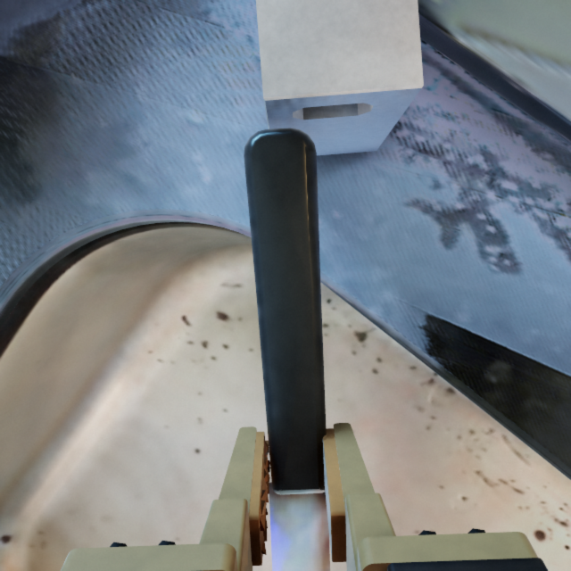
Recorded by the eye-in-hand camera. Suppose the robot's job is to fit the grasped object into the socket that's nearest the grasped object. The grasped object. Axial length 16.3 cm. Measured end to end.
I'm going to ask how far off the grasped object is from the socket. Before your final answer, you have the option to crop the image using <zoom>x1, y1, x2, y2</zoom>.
<zoom>130, 20, 480, 370</zoom>
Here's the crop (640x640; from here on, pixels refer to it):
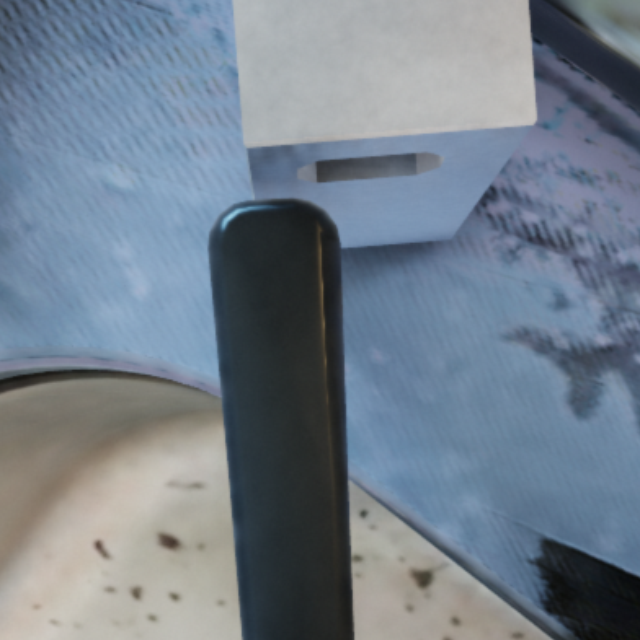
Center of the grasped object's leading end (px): [270, 201]
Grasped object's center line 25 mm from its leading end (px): [281, 387]
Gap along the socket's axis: 3.0 mm
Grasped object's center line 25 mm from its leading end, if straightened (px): [284, 387]

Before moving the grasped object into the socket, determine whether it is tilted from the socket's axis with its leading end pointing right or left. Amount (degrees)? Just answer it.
1.1° right
